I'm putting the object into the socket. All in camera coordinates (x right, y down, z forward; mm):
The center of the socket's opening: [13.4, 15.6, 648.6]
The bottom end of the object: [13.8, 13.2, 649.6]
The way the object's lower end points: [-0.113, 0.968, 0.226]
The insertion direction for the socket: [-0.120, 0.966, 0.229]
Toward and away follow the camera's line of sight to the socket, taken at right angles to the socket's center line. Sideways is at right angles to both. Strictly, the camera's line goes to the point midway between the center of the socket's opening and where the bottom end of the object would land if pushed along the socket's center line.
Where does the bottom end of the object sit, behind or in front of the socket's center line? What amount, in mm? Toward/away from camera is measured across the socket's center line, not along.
1.5 mm behind
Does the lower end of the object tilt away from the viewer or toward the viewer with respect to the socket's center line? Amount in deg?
0°
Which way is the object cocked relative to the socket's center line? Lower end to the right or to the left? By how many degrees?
0°
